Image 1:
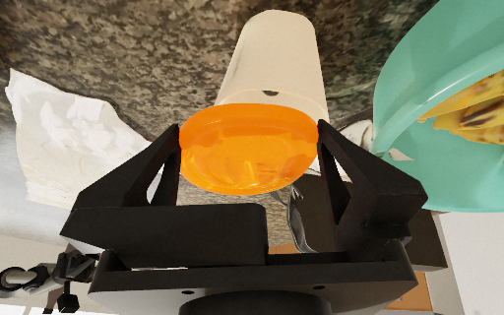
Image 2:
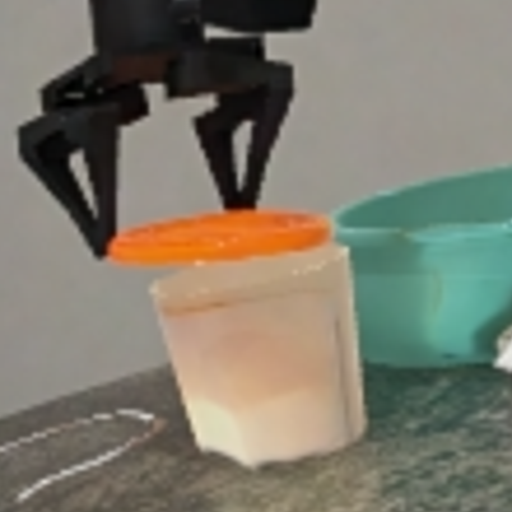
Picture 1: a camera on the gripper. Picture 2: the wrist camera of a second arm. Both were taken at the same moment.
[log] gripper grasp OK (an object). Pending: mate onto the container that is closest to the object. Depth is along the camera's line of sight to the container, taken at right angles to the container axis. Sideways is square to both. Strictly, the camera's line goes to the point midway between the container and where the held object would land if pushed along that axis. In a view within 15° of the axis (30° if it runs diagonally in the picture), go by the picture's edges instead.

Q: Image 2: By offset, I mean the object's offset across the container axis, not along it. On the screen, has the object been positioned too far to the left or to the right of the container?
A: It has been positioned too far to the left.
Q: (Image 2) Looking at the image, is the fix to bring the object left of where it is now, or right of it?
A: The fix is to bring it right.
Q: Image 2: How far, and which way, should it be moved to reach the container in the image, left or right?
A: 12.8 mm right
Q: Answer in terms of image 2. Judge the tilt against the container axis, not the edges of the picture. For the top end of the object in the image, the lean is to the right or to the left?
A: right
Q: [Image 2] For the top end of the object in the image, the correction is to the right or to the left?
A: left
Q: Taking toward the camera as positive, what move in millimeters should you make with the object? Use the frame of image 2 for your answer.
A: -4.4 mm
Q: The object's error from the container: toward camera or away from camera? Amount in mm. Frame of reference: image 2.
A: Toward camera, 4.4 mm.
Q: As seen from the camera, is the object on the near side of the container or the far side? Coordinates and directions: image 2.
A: near
